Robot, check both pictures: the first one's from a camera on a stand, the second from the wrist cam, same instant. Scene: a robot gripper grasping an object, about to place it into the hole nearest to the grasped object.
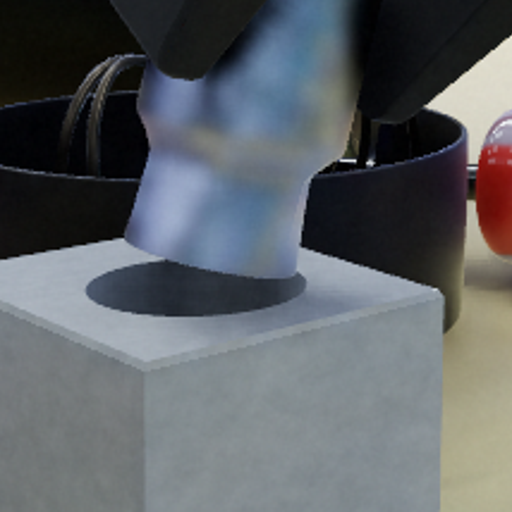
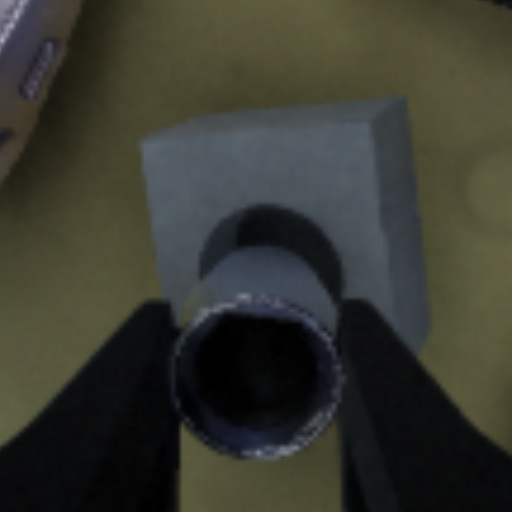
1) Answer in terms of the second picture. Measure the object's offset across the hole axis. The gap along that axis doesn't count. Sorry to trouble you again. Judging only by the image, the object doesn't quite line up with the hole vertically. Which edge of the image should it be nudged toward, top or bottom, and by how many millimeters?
Top, 2 mm
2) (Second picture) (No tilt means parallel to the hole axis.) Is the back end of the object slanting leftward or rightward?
It slants rightward.
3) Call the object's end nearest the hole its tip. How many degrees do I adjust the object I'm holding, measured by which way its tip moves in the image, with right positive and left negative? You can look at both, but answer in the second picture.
15°
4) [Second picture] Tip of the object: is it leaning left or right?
Left.
